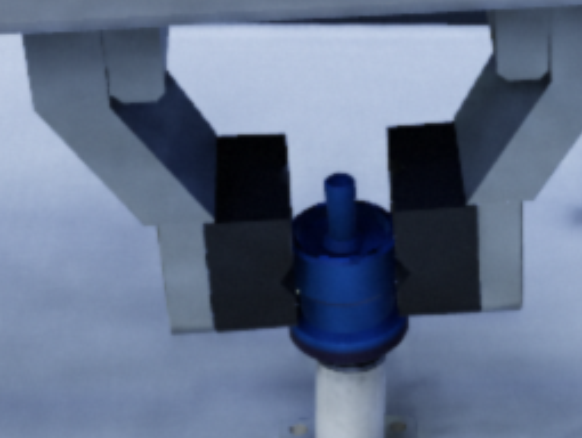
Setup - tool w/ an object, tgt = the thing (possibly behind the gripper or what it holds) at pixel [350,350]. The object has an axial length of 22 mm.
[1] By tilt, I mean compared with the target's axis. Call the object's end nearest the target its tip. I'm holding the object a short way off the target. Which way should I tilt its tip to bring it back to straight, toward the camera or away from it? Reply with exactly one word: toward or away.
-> toward
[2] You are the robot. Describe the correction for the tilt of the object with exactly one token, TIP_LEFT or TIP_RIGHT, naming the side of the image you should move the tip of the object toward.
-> TIP_LEFT
